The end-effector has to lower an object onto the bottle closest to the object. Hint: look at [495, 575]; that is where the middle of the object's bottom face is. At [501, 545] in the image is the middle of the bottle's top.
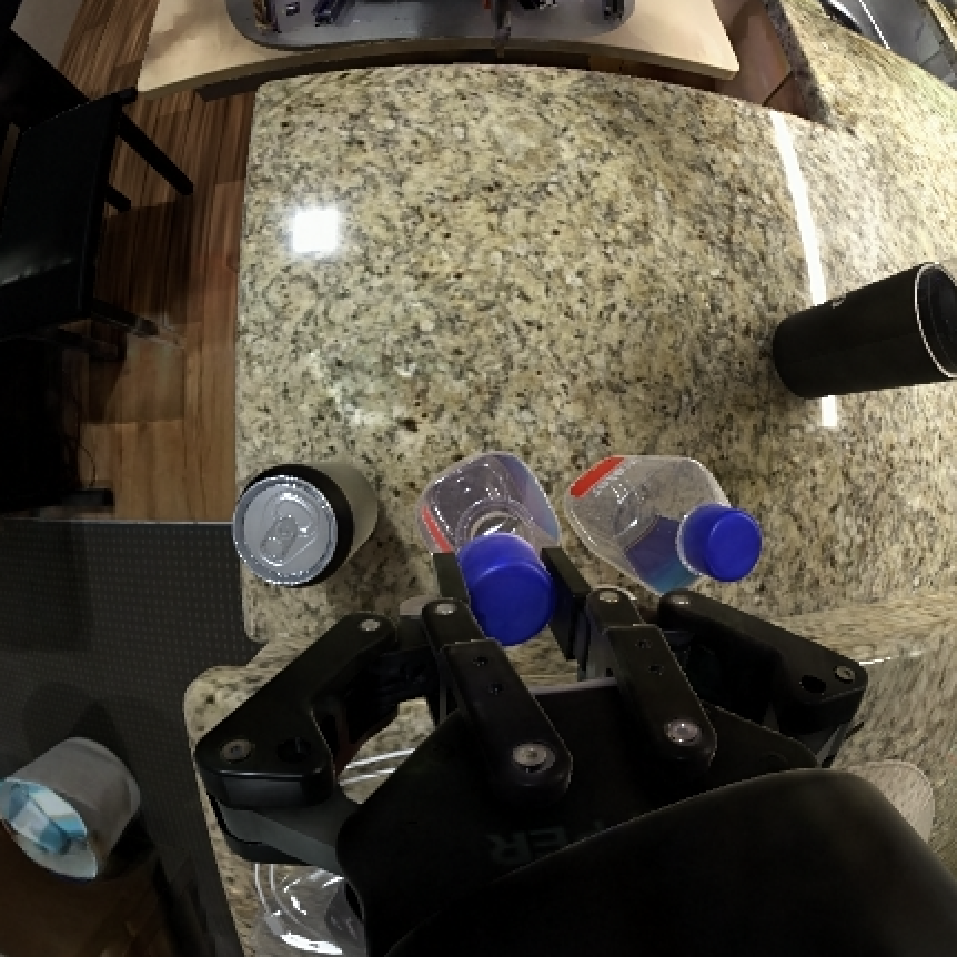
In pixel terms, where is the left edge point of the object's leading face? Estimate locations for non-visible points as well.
[449, 576]
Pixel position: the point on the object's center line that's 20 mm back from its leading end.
[507, 602]
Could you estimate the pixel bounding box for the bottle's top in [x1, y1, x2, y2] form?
[467, 511, 534, 578]
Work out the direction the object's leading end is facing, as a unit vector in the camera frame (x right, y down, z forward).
[-0.01, -0.26, 0.97]
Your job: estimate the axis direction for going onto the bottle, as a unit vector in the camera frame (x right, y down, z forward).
[0.08, -0.06, 0.99]
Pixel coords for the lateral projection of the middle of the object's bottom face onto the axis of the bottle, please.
[508, 556]
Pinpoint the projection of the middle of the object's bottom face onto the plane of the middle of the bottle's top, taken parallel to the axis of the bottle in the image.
[490, 561]
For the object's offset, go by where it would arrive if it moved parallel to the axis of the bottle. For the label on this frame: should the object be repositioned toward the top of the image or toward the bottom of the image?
Top
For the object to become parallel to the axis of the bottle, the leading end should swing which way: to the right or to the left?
right
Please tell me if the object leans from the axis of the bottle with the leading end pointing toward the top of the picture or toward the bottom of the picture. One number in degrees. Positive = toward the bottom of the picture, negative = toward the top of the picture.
-11
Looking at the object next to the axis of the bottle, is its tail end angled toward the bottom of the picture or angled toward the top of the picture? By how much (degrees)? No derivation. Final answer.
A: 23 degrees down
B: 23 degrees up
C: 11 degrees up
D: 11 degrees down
D
